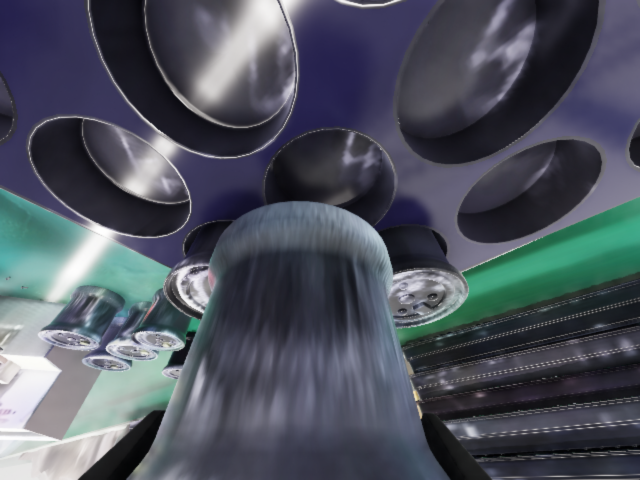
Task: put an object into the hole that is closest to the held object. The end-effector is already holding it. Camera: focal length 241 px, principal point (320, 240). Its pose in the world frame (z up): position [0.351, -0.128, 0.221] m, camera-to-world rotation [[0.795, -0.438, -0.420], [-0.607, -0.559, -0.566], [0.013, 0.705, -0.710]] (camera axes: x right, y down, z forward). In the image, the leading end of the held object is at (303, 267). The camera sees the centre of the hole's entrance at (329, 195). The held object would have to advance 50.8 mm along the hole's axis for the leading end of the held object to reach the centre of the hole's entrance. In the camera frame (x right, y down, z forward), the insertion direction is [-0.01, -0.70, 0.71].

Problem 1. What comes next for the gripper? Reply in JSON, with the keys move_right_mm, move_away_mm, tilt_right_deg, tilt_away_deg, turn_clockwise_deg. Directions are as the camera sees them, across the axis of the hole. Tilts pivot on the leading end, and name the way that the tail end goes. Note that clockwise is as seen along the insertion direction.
{"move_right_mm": 13.0, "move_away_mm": -2.0, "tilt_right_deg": 0, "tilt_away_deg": 0, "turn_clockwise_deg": 0}
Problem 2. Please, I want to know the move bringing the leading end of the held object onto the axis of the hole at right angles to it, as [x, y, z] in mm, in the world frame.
[11.6, -6.2, 0.0]
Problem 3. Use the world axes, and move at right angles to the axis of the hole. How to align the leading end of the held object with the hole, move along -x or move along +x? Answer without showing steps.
+x
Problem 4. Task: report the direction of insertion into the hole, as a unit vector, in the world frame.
[0.00, 0.00, -1.00]
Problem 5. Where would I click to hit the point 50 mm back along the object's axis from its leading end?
(296, 408)
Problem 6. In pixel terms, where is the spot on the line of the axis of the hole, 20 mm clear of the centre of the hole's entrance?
(330, 217)
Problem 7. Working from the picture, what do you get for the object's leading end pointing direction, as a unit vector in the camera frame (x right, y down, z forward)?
[-0.01, -0.71, 0.71]
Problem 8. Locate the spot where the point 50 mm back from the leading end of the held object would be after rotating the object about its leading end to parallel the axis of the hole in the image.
(296, 408)
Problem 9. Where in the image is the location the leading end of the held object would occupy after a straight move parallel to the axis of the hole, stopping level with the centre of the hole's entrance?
(306, 198)
